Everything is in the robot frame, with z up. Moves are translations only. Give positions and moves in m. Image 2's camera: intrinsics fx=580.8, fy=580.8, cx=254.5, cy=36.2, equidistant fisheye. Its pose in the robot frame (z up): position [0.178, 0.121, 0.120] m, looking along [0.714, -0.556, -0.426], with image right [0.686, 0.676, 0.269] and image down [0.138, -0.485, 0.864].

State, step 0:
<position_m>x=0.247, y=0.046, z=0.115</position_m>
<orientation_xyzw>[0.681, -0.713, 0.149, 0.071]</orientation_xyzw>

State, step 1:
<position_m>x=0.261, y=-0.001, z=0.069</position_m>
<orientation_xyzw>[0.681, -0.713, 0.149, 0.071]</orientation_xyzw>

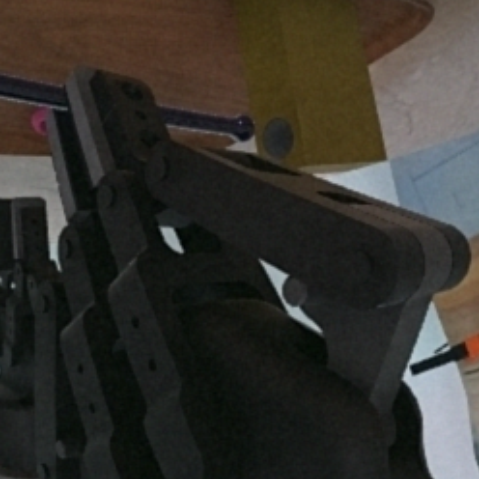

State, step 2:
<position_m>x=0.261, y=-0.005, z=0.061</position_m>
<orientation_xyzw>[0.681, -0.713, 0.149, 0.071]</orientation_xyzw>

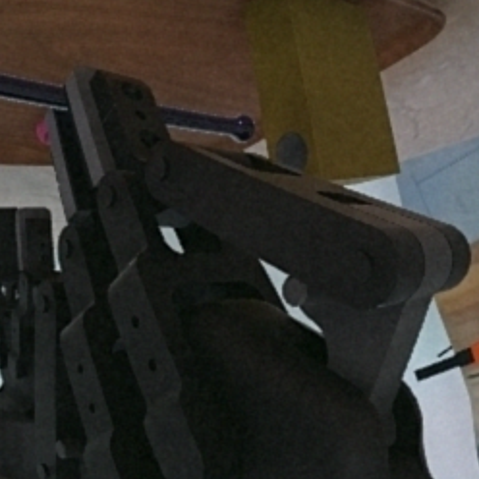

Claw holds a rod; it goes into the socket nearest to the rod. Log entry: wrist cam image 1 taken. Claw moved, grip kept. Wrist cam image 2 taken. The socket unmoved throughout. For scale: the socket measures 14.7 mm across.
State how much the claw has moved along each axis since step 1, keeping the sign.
x=0.000, y=-0.004, z=-0.008
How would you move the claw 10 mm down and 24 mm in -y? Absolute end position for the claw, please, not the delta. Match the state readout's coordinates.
x=0.261, y=-0.029, z=0.051
